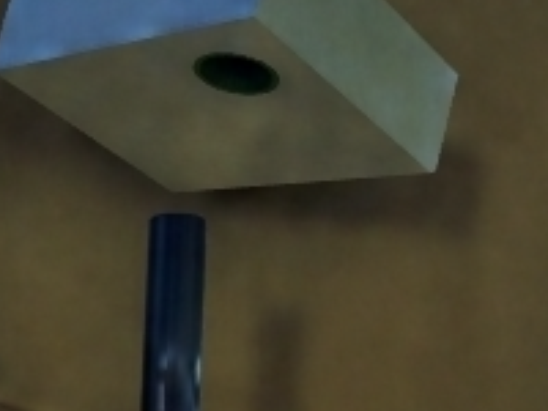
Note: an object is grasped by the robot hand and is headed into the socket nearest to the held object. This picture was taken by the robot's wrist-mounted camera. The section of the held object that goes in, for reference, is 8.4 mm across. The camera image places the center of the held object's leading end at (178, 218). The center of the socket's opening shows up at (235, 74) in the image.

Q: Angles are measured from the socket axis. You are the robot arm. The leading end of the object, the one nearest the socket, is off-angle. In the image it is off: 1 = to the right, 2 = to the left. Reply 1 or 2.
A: 2
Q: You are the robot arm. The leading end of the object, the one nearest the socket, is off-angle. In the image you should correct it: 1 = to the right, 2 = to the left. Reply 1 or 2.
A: 1
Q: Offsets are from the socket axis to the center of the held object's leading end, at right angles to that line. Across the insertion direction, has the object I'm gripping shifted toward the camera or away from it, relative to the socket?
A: It has shifted toward the camera.
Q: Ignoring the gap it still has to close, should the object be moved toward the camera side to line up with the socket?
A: No
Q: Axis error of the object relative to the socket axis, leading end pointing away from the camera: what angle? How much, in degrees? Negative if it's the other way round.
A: -5
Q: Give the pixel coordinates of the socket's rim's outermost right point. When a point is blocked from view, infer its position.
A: (273, 82)
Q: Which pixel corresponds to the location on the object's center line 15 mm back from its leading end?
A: (173, 320)
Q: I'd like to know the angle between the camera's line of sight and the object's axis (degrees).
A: 76
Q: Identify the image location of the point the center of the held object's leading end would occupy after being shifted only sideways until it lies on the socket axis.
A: (195, 226)
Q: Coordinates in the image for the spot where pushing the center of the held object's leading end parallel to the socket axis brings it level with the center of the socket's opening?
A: (219, 66)
